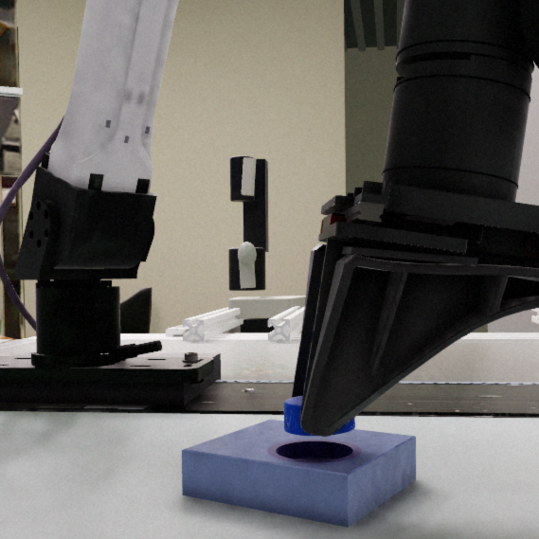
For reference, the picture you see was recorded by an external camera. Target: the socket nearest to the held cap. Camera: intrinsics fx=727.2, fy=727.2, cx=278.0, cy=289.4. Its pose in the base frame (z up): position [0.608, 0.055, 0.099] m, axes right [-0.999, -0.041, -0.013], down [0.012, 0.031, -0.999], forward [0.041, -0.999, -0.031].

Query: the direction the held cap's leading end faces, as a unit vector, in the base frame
[-0.04, 0.01, -1.00]
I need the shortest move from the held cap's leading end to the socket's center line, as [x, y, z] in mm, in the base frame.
[2.4, 0.1, 0.0]
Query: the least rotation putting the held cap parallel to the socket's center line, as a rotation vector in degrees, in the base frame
[0, -2, 0]
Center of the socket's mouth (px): (314, 450)
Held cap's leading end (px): (319, 428)
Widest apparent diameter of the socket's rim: 77 px
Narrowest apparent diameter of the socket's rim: 19 px
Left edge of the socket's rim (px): (275, 450)
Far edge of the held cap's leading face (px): (319, 420)
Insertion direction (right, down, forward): [0.01, 1.00, 0.03]
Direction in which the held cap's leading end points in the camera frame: [0.05, 1.00, 0.02]
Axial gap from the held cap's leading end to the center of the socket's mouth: 9.6 mm
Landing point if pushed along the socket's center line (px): (320, 450)
